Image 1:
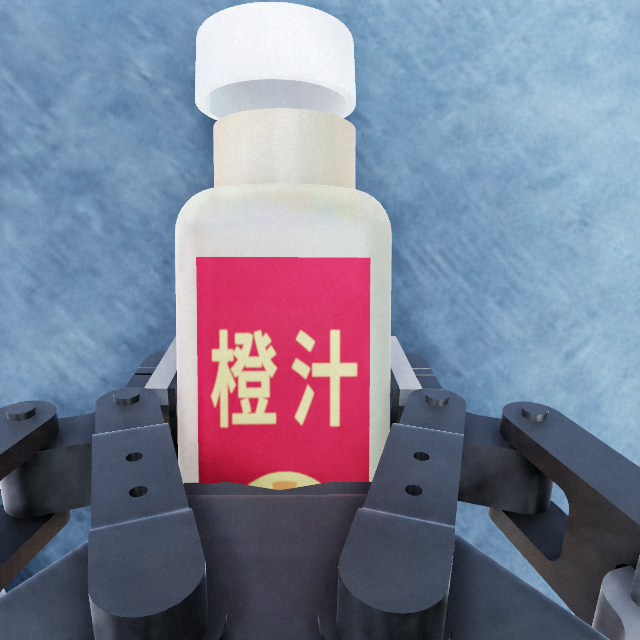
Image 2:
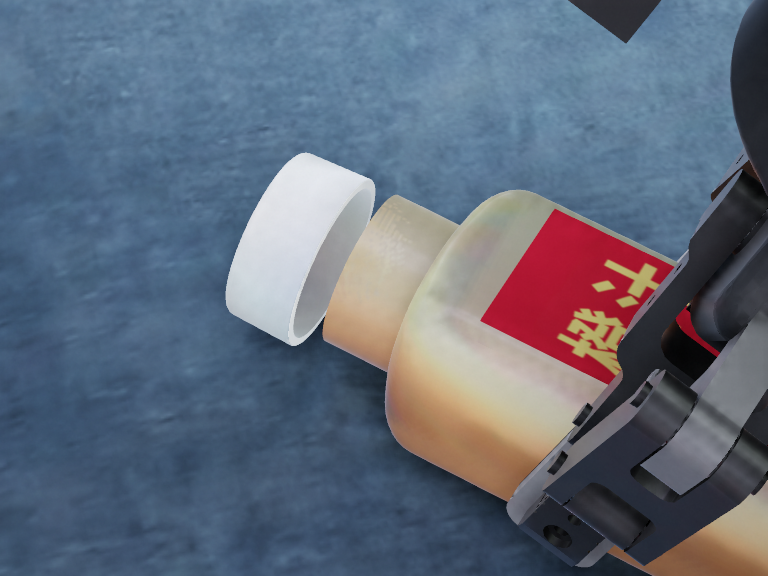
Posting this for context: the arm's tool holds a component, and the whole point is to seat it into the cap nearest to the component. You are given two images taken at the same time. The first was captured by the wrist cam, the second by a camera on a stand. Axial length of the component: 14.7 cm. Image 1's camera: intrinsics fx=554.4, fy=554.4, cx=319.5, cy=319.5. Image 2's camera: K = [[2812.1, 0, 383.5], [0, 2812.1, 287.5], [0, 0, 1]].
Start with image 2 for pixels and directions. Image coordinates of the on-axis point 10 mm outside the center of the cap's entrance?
[374, 283]
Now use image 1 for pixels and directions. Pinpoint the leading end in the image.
[285, 131]
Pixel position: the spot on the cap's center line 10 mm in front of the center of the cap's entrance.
[276, 147]
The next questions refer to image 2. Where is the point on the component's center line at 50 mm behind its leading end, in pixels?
[570, 371]
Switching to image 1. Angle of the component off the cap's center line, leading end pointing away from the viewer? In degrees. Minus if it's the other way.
-1
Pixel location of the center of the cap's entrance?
[276, 106]
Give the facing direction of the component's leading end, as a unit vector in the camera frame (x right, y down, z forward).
[0.00, -1.00, -0.06]
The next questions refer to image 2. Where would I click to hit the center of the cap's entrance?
[332, 263]
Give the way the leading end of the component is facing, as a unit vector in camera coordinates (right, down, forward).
[-0.88, -0.44, 0.19]
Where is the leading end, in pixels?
[362, 268]
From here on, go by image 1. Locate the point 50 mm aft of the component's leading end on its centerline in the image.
[285, 331]
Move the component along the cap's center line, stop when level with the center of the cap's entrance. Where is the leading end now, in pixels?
[284, 106]
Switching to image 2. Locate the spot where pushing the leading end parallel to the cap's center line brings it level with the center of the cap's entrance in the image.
[337, 256]
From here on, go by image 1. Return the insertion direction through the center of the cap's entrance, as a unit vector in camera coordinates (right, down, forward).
[-0.01, -1.00, -0.04]
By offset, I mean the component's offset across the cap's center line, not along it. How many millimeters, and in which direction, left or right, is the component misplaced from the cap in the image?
2.1 mm, right
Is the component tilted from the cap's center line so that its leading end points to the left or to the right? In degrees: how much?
0°
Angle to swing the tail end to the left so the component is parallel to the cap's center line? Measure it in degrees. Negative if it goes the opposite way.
0
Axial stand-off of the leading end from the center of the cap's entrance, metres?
0.0060 m
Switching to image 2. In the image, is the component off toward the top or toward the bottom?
Top
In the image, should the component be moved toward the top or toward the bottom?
Bottom
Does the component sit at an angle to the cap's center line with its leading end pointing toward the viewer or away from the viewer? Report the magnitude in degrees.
0°
